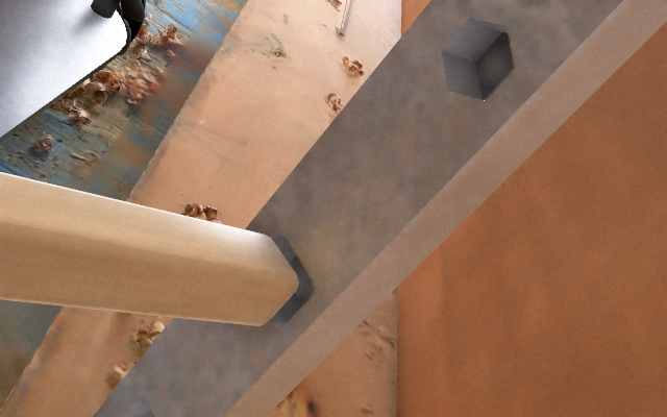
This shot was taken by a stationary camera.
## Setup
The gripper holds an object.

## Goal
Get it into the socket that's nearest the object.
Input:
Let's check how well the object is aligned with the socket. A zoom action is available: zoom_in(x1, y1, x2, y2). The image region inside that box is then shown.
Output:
zoom_in(90, 97, 410, 417)
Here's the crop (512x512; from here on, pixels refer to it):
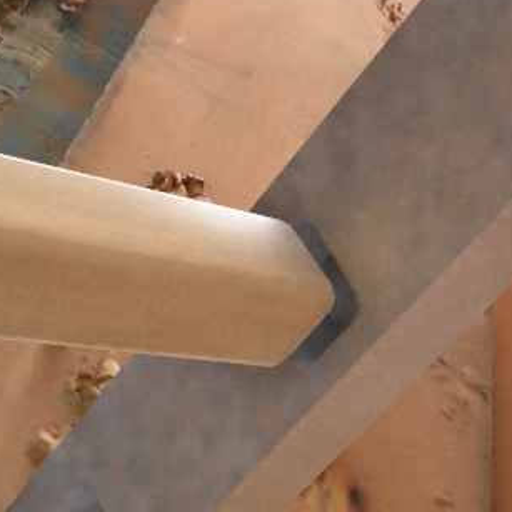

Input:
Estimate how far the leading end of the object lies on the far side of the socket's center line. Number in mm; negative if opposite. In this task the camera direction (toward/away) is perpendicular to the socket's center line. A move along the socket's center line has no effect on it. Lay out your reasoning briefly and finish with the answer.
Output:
Leading end at (287, 294), socket at (303, 294)
Gap along the axis ≈ 3.7 mm
Pushed straight in, it lands at (303, 293)
Its miss has a component of 0.3 px towards the camera
Scale that way ≈ 4.3 px/mm
Offset = 0.3 / 4.3 = 0.1 mm
=> -0.1

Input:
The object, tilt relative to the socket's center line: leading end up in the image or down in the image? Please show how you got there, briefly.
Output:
Leading end at (287, 294)
50 mm back along its center line: (47, 253)
If it were straight, that would be at (25, 315)
The difference has a component of 59.0 px up in the image
At about 7.51 px/mm, that's 59.0 / 7.51 = 7.9 mm
Its rear end leans asin(7.9 / 50) = 9° that way, so its leading end points down in the image
=> down

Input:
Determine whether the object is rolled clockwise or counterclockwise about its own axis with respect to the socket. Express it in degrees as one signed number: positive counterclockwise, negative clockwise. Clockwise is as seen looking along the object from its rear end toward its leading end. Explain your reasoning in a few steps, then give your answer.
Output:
Across its leading end, its midline runs from (257, 329) to (318, 259)
Matched to the socket, that would run from (255, 324) to (321, 263)
So it's rolled about 6° counterclockwise
=> 6

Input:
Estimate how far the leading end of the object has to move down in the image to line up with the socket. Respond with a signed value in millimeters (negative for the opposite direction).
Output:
0.3

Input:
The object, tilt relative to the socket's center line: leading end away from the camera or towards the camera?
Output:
away

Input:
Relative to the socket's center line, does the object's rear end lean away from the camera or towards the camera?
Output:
towards
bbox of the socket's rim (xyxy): [245, 212, 365, 377]
